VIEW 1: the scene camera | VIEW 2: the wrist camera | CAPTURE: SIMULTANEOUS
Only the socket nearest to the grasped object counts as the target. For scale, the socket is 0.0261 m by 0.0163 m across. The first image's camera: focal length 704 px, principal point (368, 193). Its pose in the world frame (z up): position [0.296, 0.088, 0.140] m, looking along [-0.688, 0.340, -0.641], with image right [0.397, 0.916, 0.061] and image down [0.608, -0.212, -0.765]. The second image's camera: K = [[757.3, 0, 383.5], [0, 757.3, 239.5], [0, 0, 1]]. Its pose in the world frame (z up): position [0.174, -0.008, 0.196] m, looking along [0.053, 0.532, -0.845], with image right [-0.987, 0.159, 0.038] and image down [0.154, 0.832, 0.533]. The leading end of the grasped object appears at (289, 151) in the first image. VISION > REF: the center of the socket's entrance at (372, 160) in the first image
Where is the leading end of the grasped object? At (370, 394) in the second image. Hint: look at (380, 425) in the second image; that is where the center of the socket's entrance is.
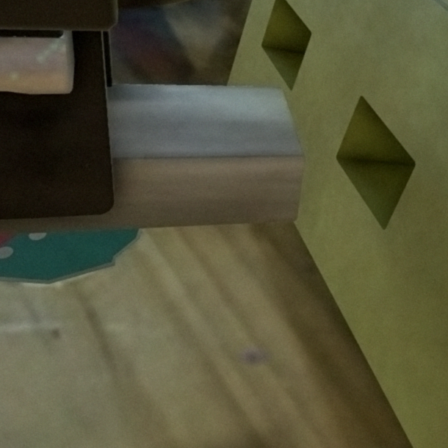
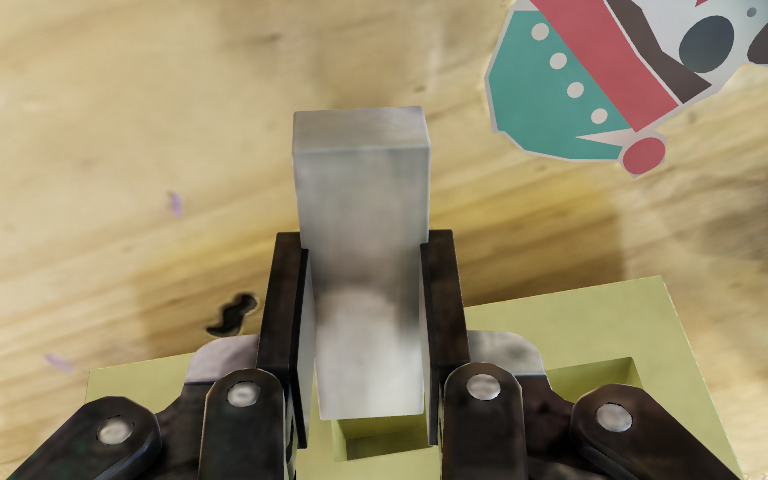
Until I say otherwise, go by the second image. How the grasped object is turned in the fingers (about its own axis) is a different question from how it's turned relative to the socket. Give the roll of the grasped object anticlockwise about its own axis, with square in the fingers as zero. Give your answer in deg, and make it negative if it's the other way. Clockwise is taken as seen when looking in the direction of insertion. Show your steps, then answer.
Across its leading end, its midline runs from (320, 397) to (420, 390)
Square in the fingers, that would run from (320, 395) to (420, 392)
So it's rolled about 3° anticlockwise
So: 3
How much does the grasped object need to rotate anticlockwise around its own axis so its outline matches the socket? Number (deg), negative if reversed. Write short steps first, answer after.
Across its leading end, its midline runs from (320, 397) to (420, 390)
Matched to the socket, that would run from (320, 398) to (420, 389)
So it's rolled about 1° clockwise
So: 1
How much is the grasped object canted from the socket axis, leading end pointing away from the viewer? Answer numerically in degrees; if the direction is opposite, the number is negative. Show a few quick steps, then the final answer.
If it were straight, the grasped object would be seen about 28° from end-on
It's seen about 39° from end-on
Its back end leans 39 - 28 = 11° away from the viewer, so its leading end points toward the viewer
So: -11
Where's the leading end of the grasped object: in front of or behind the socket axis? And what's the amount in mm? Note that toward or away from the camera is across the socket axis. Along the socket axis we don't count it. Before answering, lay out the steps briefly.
The second image: leading end at (370, 394), socket at (380, 425)
The first image: leading end at (289, 151), socket at (372, 160)
Let g be the gap along the axis, d the offset away from the second image's camera, and s the offset to the right in the second image
s ≈ 0.1 mm
In the second image it looks 7.9 mm out along the axis: 0.43 g + 0.9 d = 7.9
In the first image it looks 15.9 mm out along the axis: 0.84 g + 0.18 d + 0.5 s = 15.9
Solving: g = 18.9 mm, d = -0.3 mm
So: in front, 0.3 mm
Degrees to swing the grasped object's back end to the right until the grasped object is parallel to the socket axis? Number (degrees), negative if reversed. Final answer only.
-10
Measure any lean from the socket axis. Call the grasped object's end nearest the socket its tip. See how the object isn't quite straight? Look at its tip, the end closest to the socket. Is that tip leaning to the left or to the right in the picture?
Left
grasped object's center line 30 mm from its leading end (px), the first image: (123, 153)
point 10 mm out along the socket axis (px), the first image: (329, 156)
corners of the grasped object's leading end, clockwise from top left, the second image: (320, 373), (417, 368), (423, 415), (320, 421)
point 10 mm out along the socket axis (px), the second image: (375, 409)
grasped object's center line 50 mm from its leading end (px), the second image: (364, 234)
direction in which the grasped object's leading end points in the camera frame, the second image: [0.01, 0.78, 0.63]
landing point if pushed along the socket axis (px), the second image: (381, 425)
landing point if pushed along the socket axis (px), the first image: (372, 159)
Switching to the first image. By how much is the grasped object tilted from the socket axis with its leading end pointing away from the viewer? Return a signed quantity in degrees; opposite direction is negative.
-13
